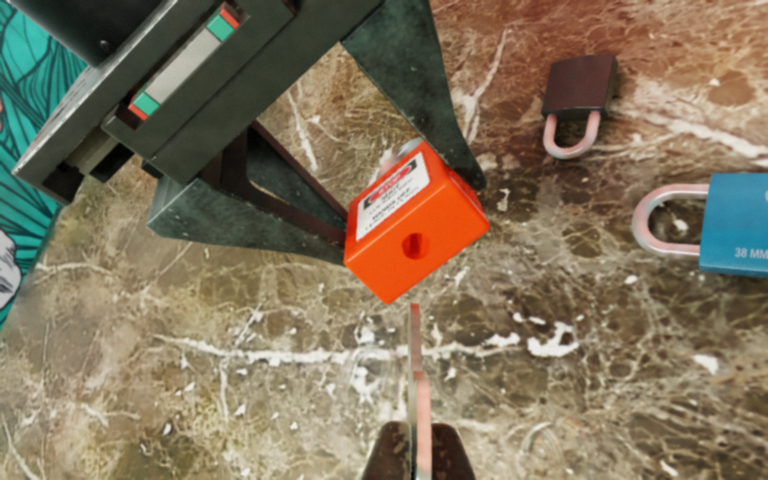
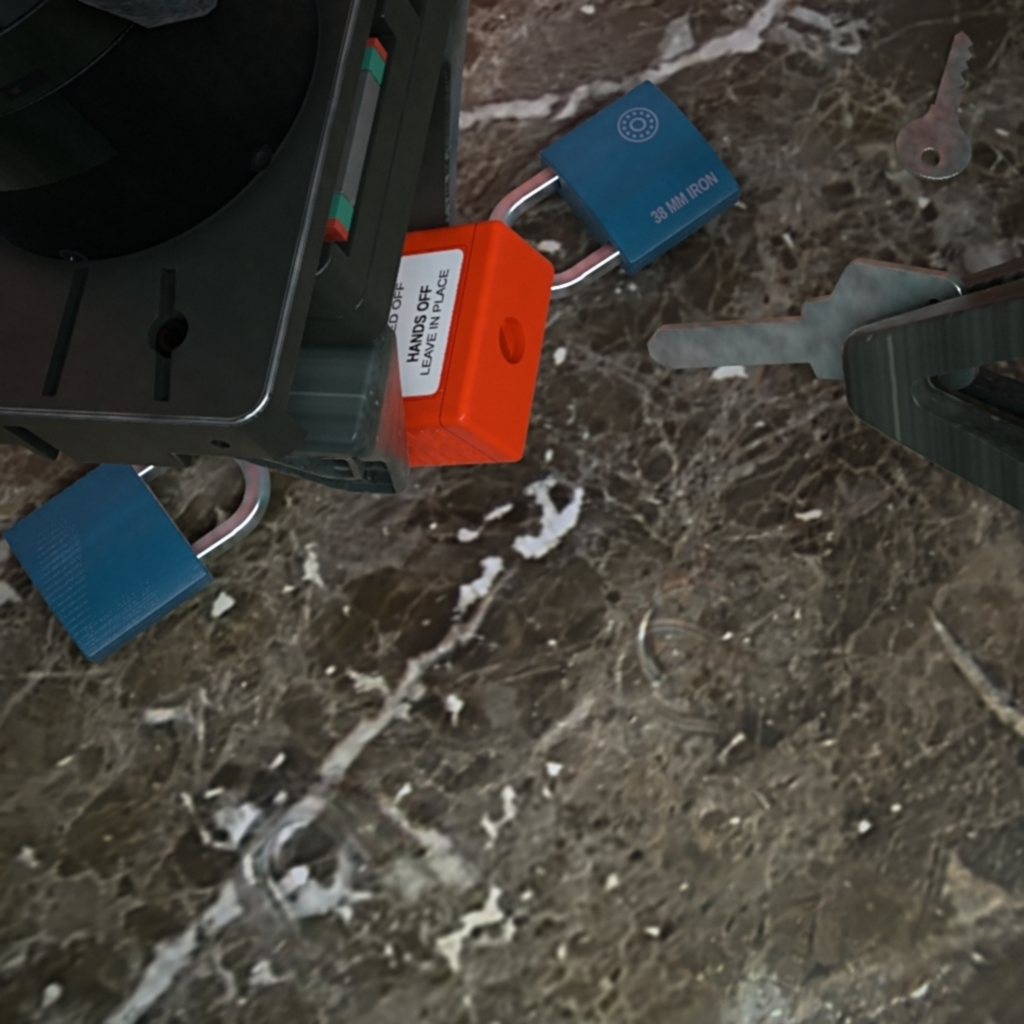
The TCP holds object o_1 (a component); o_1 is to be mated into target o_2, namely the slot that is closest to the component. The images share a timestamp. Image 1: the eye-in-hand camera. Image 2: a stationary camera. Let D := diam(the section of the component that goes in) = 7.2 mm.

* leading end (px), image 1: [413, 309]
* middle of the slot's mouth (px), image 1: [416, 246]
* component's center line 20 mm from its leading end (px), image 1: [414, 363]
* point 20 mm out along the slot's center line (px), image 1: [422, 282]
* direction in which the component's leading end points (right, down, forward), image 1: [0.03, -0.44, 0.90]
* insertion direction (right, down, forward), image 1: [-0.02, -0.43, 0.90]
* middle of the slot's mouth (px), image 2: [512, 340]
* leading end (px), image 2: [651, 347]
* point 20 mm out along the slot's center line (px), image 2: [609, 331]
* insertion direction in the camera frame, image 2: [-0.83, 0.03, 0.56]
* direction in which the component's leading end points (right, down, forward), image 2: [-0.80, -0.01, 0.60]
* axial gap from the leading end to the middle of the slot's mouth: 29 mm
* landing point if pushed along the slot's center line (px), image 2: [508, 360]
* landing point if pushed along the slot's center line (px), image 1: [405, 254]

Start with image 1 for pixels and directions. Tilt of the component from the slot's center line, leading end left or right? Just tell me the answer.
right

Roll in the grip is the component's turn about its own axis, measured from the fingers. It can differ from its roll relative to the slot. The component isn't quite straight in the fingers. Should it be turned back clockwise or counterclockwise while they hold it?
It should be turned back counterclockwise, 3 degrees.

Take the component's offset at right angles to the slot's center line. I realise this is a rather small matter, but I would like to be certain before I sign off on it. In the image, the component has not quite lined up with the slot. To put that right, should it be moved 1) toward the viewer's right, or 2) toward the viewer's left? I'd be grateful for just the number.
1

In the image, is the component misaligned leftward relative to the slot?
Yes

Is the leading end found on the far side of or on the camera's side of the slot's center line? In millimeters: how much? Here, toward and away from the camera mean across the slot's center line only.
far side, 2 mm

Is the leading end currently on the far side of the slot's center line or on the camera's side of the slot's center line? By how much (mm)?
far side, 2 mm

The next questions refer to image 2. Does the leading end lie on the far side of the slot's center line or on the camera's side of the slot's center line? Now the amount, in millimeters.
camera's side, 2 mm

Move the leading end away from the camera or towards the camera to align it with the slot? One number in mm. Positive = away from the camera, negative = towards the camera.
+2
